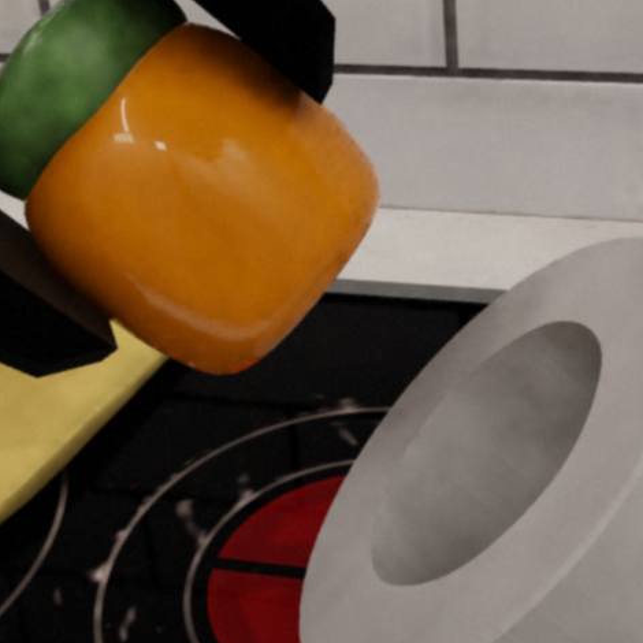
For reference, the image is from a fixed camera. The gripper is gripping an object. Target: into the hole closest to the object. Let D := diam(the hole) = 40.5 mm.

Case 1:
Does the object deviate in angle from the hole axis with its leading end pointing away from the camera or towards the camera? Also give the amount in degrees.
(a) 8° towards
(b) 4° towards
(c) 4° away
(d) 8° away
a
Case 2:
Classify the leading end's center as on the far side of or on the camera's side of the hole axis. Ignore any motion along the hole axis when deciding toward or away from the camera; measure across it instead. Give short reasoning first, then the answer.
Leading end at [311, 290], hole at [481, 449]
Gap along the axis ≈ 27.5 mm
Pushed straight in, it lands at [465, 419]
Its miss has a component of 31.6 px away from the camera
Scale that way ≈ 3.17 px/mm
Offset = 31.6 / 3.17 = 10.0 mm
So: Far side
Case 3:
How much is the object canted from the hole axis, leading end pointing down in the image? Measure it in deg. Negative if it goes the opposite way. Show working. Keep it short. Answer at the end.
Leading end at [311, 290]
30 mm back along its center line: [131, 136]
If it were straight, that would be at [130, 139]
The difference has a component of 3.4 px up in the image
At about 8.06 px/mm, that's 3.4 / 8.06 = 0.4 mm
Its tail end leans asin(0.4 / 30) = 1° that way, so its leading end points down in the image
So: 1
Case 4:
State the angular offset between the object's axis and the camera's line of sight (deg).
82°
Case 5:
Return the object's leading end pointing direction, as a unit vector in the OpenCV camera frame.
[0.75, 0.65, 0.10]
